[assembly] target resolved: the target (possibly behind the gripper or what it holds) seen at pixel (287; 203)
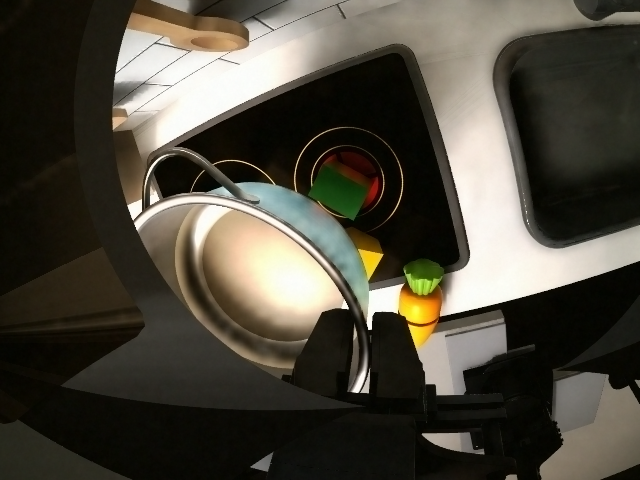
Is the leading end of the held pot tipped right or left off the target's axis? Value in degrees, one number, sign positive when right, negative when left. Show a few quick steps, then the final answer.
Leading end at [268, 279]
50 mm back along its center line: [225, 333]
If it were straight, that would be at [224, 331]
The difference has a component of 0.2 px right
At about 2.1 px/mm, that's 0.2 / 2.1 = 0.1 mm
Its rear end leans asin(0.1 / 50) = 0° that way
Answer: 0
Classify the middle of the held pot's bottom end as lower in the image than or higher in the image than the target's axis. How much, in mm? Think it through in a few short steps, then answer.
Leading end at [268, 279], target at [287, 203]
Gap along the axis ≈ 117.3 mm
Pushed straight on, it lands at [321, 217]
Its miss has a component of 11.8 px down in the image
Scale that way ≈ 1.11 px/mm
Offset = 11.8 / 1.11 = 10.6 mm
Answer: lower, 10.6 mm
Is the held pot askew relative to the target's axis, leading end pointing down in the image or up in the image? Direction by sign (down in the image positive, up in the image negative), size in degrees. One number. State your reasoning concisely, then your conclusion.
Leading end at [268, 279]
50 mm back along its center line: [225, 333]
If it were straight, that would be at [224, 331]
The difference has a component of 2.1 px down in the image
At about 1.92 px/mm, that's 2.1 / 1.92 = 1.1 mm
Its rear end leans asin(1.1 / 50) = 1° that way, so its leading end points up in the image
Answer: -1
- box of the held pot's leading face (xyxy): [193, 190, 358, 349]
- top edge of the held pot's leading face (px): [262, 190]
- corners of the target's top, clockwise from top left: [148, 160], [400, 49], [461, 262], [214, 312]
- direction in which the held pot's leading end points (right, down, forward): [0.24, -0.36, 0.90]
